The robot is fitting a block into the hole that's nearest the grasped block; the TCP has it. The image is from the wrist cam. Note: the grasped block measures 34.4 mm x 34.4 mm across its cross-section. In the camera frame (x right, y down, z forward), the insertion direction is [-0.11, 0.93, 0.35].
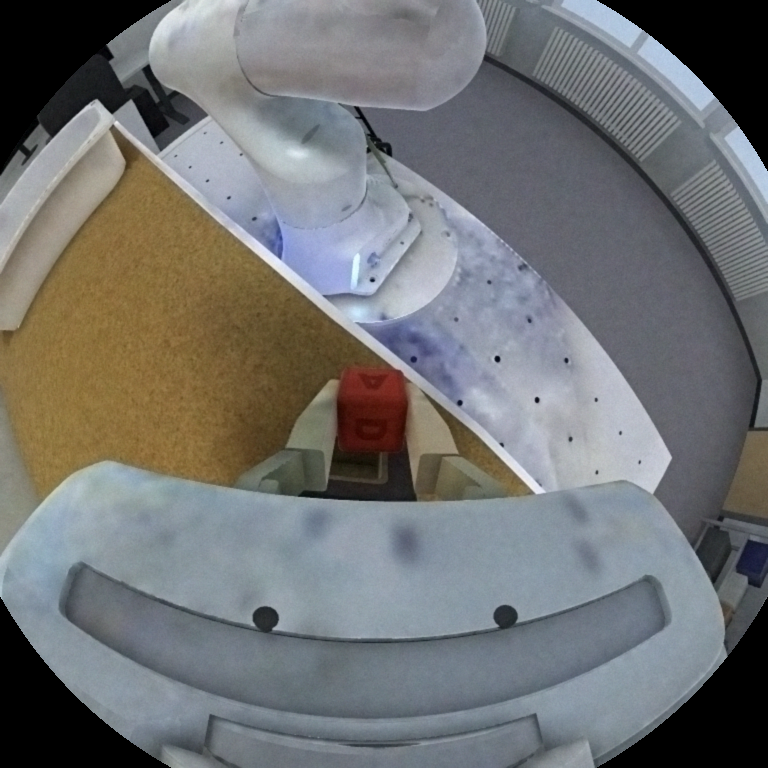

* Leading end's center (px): (370, 434)
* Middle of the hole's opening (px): (347, 455)
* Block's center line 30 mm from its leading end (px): (372, 389)
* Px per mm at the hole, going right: 1.8
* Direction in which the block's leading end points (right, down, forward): [-0.06, 0.86, 0.50]
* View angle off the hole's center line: 55 degrees
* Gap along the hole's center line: 11.8 mm
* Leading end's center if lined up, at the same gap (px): (348, 437)
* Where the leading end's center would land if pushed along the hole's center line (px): (369, 451)
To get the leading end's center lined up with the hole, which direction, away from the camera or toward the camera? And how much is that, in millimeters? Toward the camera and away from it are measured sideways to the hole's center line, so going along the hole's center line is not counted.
Toward, 6.0 mm
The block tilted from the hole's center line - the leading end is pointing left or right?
Right
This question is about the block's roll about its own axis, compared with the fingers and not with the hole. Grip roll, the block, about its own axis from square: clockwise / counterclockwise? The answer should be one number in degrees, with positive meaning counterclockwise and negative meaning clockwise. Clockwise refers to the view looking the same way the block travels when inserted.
0
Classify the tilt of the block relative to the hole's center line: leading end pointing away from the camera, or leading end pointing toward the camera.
Away
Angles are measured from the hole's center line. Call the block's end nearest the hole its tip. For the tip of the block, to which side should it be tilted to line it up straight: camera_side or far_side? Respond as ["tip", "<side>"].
["tip", "camera_side"]
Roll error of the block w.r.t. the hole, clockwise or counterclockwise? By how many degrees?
Counterclockwise, 2 degrees
